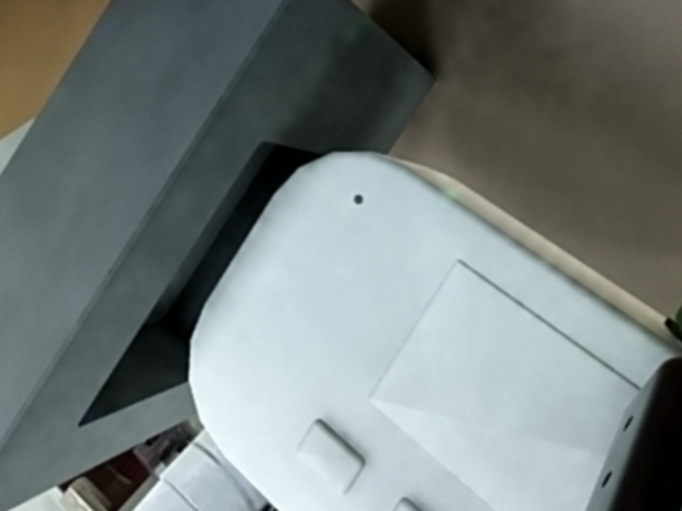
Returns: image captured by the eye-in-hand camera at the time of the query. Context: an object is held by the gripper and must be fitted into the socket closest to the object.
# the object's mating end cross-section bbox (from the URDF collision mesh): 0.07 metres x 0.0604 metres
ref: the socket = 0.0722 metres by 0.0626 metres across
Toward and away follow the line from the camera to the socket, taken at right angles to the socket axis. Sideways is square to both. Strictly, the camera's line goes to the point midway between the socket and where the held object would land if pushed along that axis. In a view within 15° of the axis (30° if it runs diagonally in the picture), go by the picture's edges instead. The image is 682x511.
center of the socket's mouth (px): (233, 274)
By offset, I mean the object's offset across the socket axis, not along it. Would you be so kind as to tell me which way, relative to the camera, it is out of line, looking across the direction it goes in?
Away from the camera
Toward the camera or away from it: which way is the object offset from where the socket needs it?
Away
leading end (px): (288, 243)
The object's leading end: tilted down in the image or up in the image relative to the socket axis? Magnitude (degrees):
0.8° down
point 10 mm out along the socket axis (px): (263, 301)
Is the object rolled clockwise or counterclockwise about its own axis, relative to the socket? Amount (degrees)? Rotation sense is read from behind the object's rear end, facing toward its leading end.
0.1° counterclockwise
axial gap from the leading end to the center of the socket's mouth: 5 mm
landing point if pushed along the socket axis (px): (273, 230)
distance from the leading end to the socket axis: 15 mm
